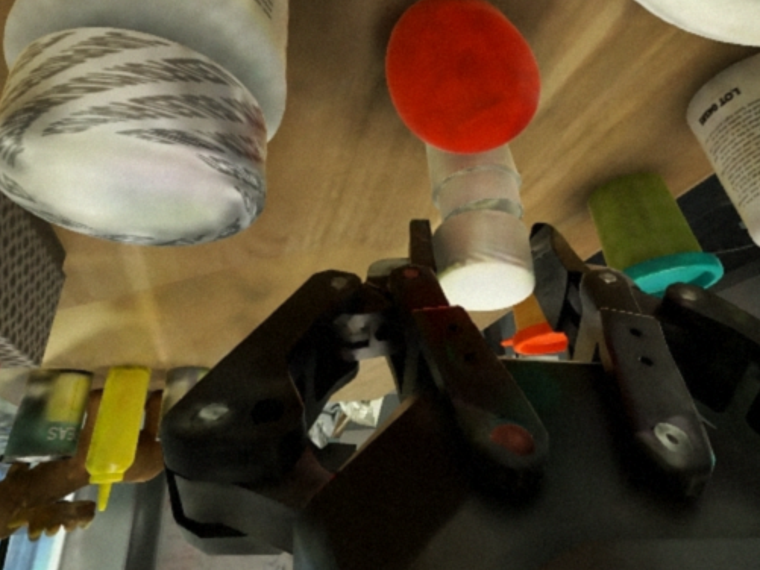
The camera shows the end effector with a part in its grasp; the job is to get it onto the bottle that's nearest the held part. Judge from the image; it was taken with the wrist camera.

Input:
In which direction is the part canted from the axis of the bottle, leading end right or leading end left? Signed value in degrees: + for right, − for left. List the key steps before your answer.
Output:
Leading end at [479, 239]
20 mm back along its center line: [485, 290]
If it were straight, that would be at [490, 293]
The difference has a component of 5.0 px left
At about 3.13 px/mm, that's 5.0 / 3.13 = 1.6 mm
Its tail end leans asin(1.6 / 20) = 5° that way, so its leading end points right
Answer: 5
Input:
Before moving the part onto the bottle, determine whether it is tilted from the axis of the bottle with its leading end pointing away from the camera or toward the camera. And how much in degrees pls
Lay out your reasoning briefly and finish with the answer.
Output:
If it were straight, the part would be seen about 64° from end-on
It's seen about 56° from end-on
Its tail end leans 64 - 56 = 8° toward the camera, so its leading end points away from the camera
Answer: 8° away
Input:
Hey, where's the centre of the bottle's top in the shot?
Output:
[482, 220]
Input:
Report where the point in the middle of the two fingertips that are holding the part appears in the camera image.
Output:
[475, 242]
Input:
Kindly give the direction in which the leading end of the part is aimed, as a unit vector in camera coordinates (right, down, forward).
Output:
[0.02, -0.78, 0.62]
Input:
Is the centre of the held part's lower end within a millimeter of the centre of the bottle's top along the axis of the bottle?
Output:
No
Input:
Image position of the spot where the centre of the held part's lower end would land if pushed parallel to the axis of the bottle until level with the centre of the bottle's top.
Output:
[474, 218]
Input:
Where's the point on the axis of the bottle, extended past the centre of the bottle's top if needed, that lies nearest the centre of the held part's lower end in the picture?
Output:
[487, 241]
